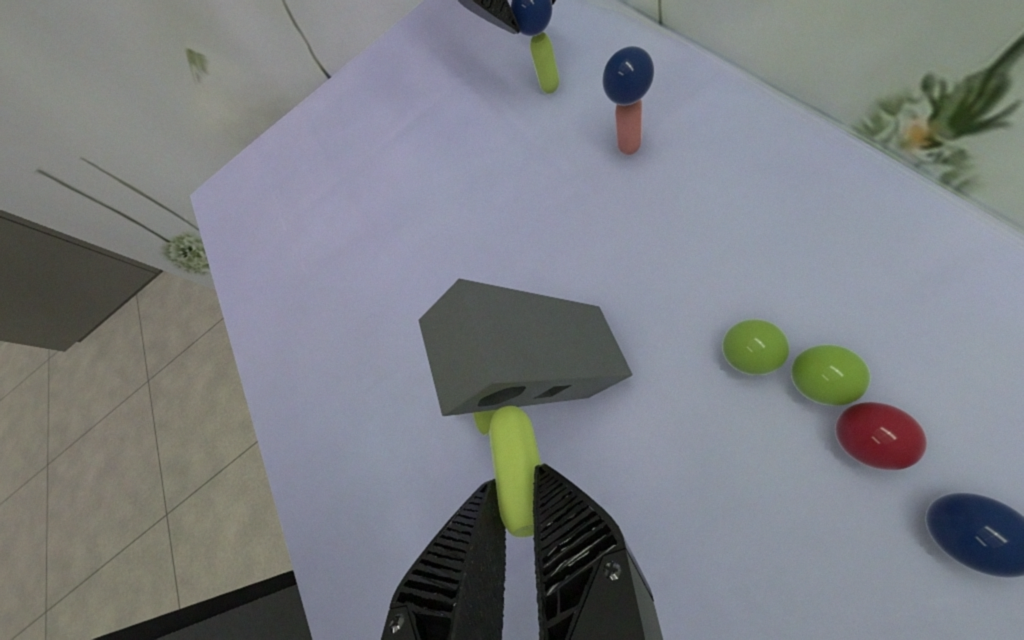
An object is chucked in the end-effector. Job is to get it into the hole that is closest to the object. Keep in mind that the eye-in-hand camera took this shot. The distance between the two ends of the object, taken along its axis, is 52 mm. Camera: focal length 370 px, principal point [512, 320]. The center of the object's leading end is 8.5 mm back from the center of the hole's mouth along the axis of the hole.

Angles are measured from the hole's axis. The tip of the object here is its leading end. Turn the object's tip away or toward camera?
toward

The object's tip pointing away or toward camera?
away

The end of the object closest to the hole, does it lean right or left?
It leans right.

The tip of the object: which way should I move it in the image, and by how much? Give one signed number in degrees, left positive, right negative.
6.6°

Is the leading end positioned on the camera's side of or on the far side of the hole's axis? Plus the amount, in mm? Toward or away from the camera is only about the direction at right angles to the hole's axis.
0 mm

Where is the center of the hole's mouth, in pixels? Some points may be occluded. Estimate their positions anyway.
[501, 396]

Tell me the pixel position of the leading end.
[507, 413]

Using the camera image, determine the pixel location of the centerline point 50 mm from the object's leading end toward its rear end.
[527, 524]

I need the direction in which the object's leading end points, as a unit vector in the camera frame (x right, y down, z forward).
[-0.16, -0.67, 0.72]

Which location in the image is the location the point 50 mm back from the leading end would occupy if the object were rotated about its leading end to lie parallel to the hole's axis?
[544, 526]

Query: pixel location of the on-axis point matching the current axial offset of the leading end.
[507, 413]

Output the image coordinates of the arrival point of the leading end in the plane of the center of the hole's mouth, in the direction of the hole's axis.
[502, 396]
